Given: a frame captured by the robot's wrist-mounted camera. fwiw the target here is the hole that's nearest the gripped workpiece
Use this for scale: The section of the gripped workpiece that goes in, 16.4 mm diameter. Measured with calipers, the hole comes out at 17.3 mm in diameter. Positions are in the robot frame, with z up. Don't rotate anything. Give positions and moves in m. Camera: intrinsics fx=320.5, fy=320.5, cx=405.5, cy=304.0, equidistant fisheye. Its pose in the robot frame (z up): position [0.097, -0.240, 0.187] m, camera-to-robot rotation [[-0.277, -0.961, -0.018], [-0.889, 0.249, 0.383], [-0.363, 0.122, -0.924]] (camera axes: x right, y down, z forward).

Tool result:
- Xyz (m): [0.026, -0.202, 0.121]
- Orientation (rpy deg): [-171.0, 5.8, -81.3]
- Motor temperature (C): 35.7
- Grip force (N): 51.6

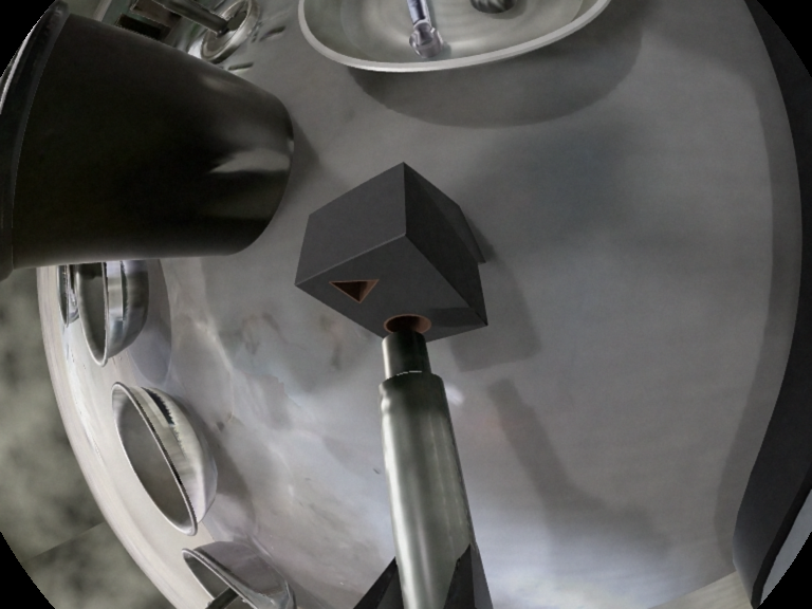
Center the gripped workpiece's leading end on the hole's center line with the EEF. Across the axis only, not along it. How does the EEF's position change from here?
[-0.003, 0.001, -0.005]
